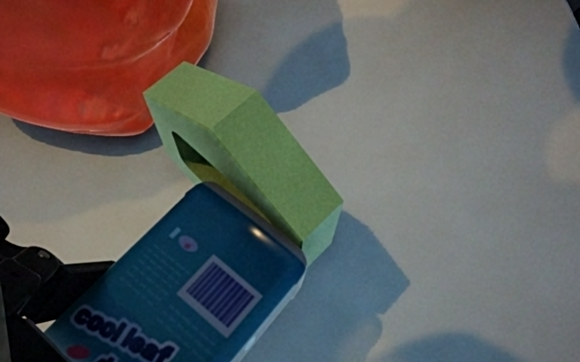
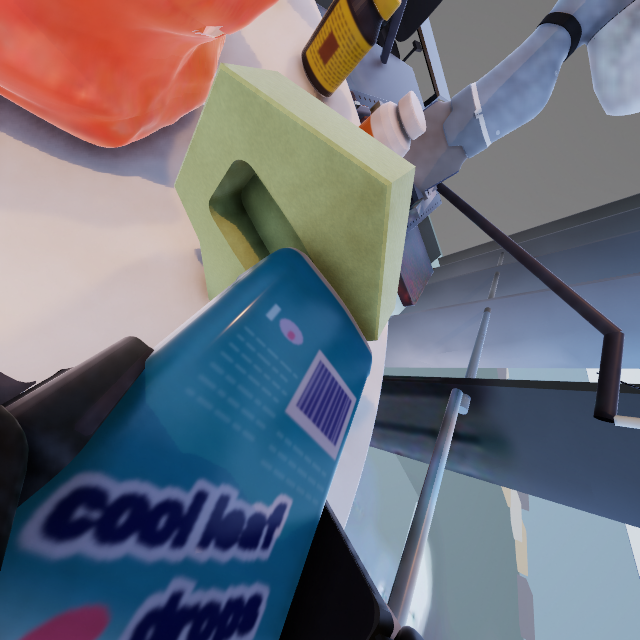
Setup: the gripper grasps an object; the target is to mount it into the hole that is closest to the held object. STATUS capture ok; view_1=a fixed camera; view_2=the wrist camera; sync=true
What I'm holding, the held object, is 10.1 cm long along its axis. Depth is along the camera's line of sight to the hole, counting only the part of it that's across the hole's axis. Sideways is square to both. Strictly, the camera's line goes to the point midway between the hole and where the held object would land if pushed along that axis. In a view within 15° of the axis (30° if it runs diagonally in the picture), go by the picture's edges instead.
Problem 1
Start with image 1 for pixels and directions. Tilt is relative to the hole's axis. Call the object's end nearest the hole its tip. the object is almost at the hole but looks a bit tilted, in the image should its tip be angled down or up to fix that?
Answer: its tip should be angled down.

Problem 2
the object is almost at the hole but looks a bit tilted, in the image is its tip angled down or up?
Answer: its tip is angled up.

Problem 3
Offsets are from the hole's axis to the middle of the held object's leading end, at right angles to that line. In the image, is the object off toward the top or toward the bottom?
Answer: Bottom

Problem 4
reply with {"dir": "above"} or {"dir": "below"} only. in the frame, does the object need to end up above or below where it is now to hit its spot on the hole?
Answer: {"dir": "above"}

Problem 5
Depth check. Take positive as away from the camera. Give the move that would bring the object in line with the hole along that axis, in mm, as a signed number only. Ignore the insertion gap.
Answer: +18.3

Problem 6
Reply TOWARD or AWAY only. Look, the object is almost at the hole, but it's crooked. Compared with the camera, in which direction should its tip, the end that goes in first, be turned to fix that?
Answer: TOWARD

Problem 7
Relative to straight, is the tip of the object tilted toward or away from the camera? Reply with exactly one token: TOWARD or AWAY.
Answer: AWAY

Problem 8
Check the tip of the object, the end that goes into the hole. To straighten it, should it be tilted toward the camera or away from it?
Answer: Toward the camera
